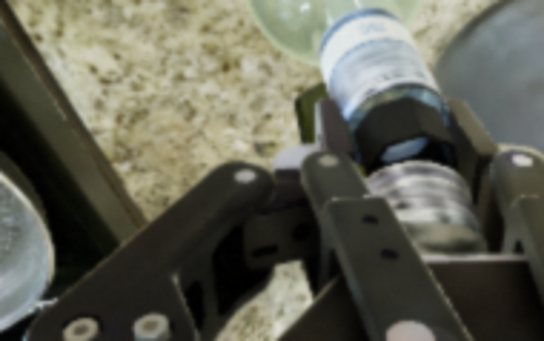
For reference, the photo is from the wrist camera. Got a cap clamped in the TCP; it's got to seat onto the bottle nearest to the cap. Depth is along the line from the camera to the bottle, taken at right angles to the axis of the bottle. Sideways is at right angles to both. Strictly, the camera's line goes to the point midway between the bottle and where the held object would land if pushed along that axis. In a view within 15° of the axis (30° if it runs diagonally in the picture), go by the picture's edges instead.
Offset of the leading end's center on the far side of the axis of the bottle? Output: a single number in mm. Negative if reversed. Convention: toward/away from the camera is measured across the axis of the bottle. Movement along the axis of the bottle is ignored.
4

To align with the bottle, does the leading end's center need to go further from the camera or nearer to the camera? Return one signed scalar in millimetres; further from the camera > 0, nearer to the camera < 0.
-4

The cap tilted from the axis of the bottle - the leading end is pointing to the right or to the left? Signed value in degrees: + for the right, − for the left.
6

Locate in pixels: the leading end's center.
(408, 204)

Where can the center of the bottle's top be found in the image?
(412, 170)

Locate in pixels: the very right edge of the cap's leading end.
(468, 188)

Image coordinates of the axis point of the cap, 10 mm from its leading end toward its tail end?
(415, 235)

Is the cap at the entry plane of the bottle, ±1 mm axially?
no

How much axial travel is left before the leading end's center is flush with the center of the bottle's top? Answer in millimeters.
7 mm
